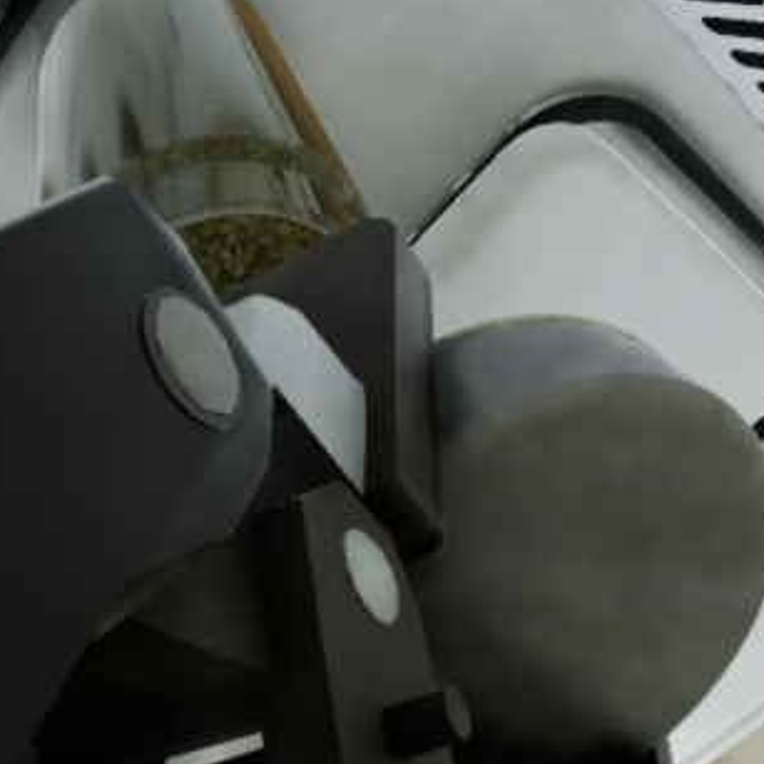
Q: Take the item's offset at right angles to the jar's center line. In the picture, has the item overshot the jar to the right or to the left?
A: It has overshot to the right.
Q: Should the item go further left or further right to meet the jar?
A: left
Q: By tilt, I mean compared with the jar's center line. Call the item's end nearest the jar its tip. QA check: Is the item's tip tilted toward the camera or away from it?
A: The tip is tilted 15° away from the camera.
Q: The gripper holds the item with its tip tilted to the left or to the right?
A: The tip is tilted to the left.
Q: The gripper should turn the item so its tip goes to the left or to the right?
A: So the tip goes to the right.
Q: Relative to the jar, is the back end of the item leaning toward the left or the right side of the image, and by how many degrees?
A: Toward the right side, 8 degrees
